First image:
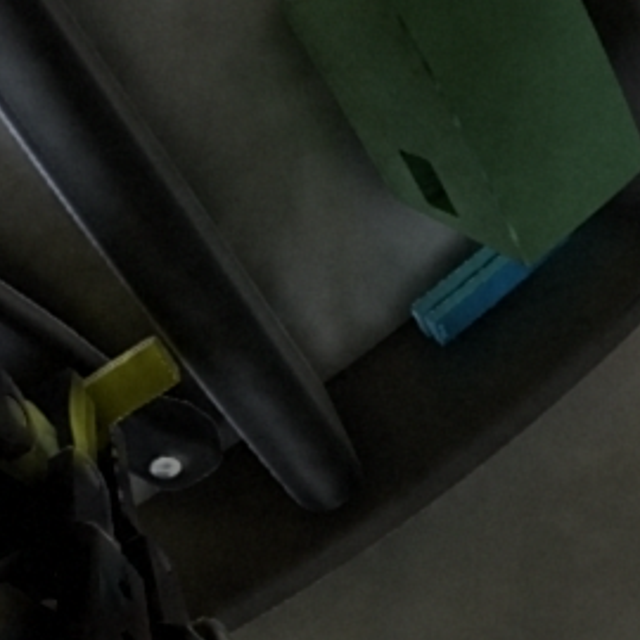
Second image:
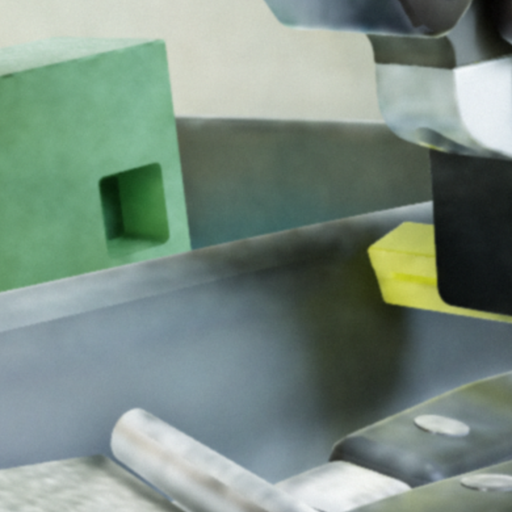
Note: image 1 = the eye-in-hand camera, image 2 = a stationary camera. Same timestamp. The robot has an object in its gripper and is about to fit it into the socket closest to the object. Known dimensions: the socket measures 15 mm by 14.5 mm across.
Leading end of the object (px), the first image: [168, 356]
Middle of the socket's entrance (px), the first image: [428, 183]
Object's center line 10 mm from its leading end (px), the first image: [126, 382]
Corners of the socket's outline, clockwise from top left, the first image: [396, 148], [428, 159], [460, 219], [427, 204]
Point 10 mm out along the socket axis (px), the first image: [390, 211]
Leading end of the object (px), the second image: [393, 262]
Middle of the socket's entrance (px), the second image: [134, 210]
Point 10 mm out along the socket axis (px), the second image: [171, 215]
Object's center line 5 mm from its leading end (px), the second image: [416, 265]
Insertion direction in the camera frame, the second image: [-0.68, -0.06, 0.73]
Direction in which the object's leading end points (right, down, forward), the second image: [-0.67, -0.07, 0.74]
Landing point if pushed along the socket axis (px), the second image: [134, 228]
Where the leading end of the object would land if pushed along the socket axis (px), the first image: [420, 178]
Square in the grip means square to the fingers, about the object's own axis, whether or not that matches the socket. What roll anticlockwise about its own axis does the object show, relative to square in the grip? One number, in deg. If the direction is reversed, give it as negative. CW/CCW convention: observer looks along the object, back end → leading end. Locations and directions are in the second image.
15
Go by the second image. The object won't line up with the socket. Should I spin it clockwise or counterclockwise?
Spin it 14° clockwise.
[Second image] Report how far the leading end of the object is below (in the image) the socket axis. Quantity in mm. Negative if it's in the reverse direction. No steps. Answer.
3
